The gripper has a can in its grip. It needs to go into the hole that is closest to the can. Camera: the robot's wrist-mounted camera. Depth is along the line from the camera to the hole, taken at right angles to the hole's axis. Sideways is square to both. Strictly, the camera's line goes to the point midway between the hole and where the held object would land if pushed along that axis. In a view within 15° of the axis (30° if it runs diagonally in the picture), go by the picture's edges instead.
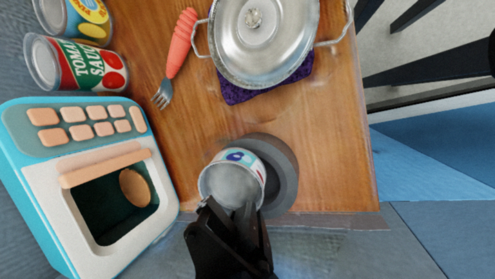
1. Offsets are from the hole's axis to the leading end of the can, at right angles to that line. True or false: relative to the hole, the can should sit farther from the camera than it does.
True
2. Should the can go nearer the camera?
No
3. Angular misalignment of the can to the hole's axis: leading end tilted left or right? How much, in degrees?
left, 10°
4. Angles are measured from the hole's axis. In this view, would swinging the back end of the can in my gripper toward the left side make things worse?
No
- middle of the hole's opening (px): (251, 181)
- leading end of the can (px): (237, 173)
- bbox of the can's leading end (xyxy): [210, 147, 266, 197]
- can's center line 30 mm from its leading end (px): (230, 190)
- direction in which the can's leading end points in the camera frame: [0.19, -0.33, 0.92]
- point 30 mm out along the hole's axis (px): (241, 196)
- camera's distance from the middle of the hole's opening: 18.8 cm
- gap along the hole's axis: 8 mm
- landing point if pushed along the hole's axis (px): (240, 170)
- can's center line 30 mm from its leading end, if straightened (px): (225, 187)
